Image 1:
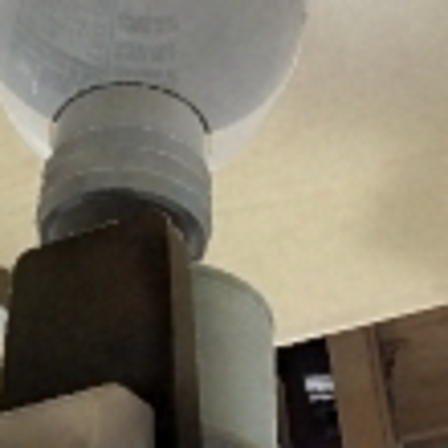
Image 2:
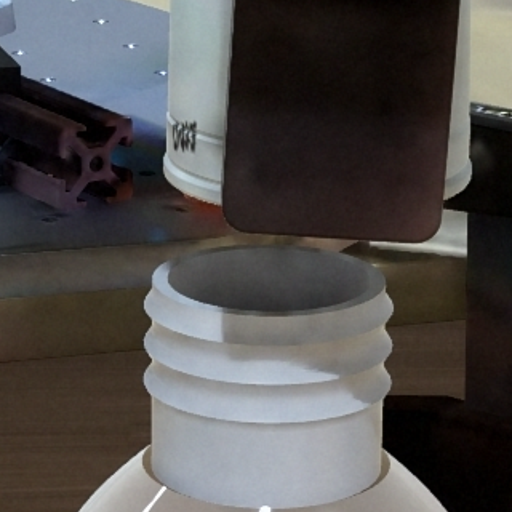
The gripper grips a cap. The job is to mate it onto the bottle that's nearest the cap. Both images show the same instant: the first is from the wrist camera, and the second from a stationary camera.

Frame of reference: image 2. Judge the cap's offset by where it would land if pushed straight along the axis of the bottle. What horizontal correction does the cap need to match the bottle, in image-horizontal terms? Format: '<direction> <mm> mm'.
left 4.9 mm

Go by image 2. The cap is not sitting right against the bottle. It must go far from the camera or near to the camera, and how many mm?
Far from the camera, by 3.9 mm.
